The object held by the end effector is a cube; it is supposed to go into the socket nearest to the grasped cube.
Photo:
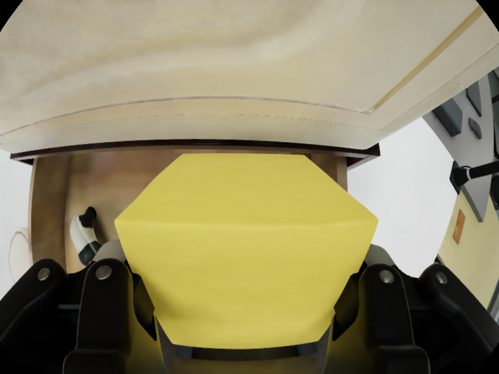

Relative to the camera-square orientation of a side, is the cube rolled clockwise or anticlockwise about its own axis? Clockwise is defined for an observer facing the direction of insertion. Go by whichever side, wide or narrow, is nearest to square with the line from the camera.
Anticlockwise
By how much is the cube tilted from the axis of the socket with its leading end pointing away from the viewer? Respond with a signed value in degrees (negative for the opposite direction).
+7
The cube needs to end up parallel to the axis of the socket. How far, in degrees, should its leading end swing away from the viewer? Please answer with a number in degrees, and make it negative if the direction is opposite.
-7
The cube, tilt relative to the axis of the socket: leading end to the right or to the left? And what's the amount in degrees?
0 degrees
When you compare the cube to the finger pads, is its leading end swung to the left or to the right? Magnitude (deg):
Right, 2 degrees
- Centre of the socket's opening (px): (244, 309)
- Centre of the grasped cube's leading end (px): (243, 293)
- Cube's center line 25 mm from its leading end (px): (244, 256)
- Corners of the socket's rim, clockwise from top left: (195, 271), (290, 270), (318, 352), (174, 356)
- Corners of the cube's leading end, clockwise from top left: (193, 252), (290, 252), (318, 342), (171, 345)
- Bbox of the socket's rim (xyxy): [174, 270, 318, 356]
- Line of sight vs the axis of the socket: 40 degrees
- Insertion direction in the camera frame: [-0.02, 0.97, 0.26]
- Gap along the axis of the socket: 12.0 mm
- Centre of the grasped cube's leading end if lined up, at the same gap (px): (244, 293)
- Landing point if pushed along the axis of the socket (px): (243, 308)
